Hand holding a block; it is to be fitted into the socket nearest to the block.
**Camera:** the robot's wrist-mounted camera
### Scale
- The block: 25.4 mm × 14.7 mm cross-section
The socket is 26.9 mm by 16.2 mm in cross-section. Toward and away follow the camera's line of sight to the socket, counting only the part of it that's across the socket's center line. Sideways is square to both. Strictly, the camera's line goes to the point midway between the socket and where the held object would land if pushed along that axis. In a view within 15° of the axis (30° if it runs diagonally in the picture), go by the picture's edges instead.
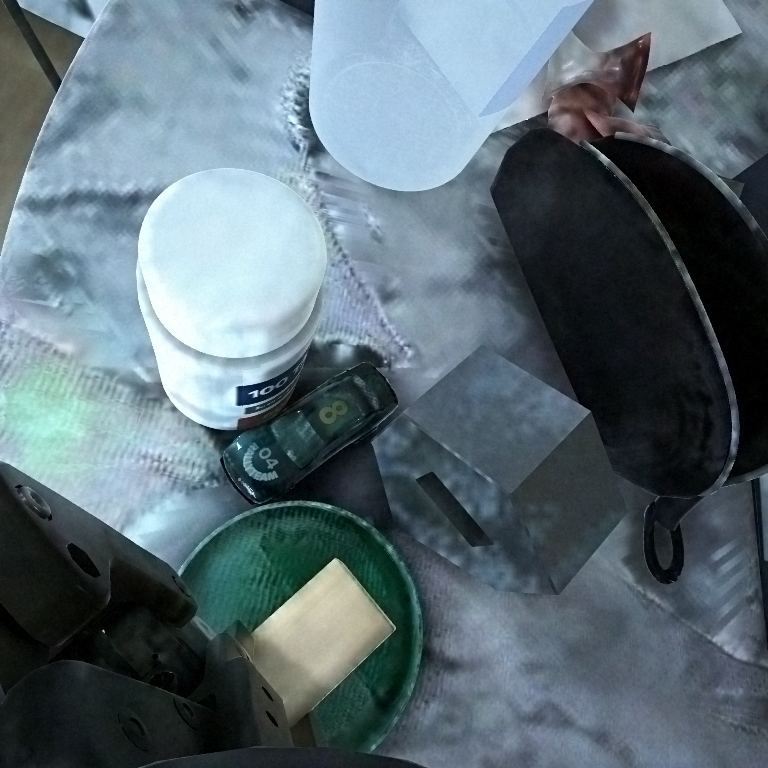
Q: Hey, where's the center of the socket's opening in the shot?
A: (453, 510)

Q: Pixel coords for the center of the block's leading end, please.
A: (366, 593)

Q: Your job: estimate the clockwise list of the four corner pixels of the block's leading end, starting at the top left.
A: (335, 556), (342, 561), (397, 628), (394, 629)

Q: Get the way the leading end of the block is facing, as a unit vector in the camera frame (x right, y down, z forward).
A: [0.75, -0.63, 0.20]

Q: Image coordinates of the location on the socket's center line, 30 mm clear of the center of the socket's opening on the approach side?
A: (380, 582)

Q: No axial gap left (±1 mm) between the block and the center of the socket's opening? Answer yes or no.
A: No

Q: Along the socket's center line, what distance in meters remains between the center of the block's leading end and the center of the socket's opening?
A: 0.0329 m

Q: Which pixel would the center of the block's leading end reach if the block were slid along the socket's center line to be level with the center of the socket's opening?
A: (443, 517)

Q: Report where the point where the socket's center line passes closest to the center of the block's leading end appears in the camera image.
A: (372, 590)

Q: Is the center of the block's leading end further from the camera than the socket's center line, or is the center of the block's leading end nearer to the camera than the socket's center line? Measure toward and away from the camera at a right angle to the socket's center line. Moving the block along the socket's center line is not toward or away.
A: Further

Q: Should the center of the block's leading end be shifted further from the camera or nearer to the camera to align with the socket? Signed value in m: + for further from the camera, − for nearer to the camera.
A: -0.0105

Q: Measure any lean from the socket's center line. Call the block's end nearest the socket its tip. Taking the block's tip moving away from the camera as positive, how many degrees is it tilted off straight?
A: -11°

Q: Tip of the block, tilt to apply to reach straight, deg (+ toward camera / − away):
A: -11°

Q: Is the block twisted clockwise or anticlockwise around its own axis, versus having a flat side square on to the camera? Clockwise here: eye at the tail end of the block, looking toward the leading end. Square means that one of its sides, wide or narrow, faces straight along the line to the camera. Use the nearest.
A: Anticlockwise

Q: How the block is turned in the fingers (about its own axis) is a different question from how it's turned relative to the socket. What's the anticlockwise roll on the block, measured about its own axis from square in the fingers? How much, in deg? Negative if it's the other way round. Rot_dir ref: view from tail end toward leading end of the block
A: +19

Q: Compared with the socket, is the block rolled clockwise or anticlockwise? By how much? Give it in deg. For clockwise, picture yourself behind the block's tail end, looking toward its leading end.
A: 15° anticlockwise

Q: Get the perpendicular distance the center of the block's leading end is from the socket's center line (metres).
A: 0.0105
